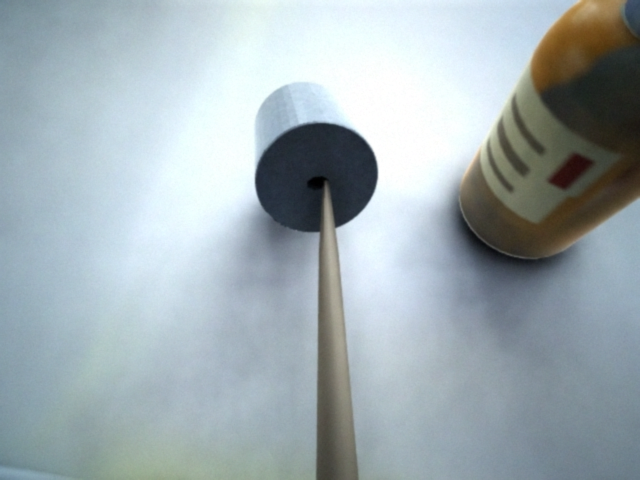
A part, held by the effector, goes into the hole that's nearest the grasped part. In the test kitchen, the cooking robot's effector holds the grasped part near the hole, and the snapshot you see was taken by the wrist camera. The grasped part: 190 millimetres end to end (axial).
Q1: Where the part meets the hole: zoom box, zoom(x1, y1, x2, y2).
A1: zoom(270, 140, 370, 240)
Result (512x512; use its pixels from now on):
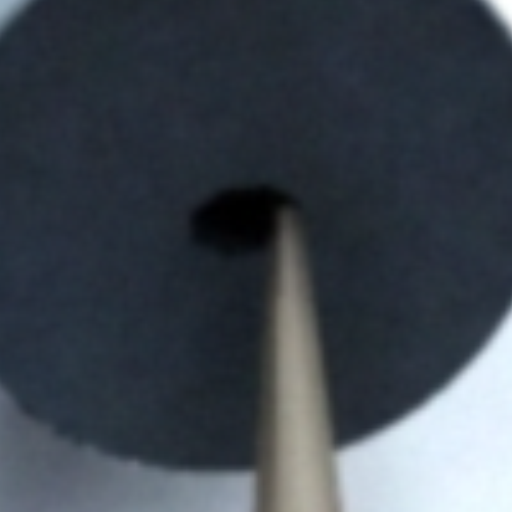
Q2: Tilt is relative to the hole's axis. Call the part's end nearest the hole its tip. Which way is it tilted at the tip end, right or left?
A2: right
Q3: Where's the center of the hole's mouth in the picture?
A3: [246, 221]
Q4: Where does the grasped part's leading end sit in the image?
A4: [286, 222]
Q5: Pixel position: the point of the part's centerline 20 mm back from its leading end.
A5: [294, 410]
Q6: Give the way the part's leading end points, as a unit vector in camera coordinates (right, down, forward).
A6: [-0.01, -0.68, 0.73]
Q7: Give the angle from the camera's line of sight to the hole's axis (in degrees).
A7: 30°
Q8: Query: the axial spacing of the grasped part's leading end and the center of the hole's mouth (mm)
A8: 2.1 mm
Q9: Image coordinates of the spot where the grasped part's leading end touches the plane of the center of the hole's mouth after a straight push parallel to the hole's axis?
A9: [282, 208]
